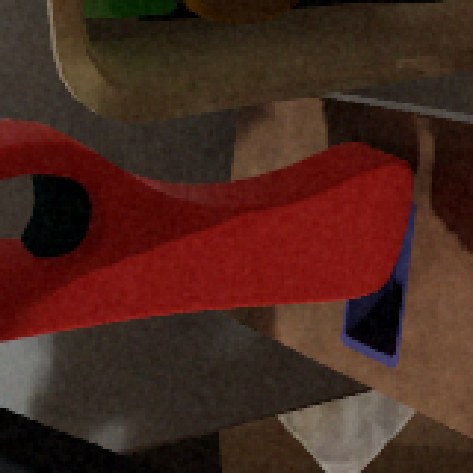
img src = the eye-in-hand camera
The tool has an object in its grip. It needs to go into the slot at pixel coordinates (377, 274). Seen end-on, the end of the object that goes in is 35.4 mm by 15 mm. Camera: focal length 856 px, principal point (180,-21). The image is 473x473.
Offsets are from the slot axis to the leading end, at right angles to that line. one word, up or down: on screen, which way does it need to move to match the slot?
down
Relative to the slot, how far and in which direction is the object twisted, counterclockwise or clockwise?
It's twisted 7° clockwise.
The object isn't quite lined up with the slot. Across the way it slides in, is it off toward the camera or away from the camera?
toward
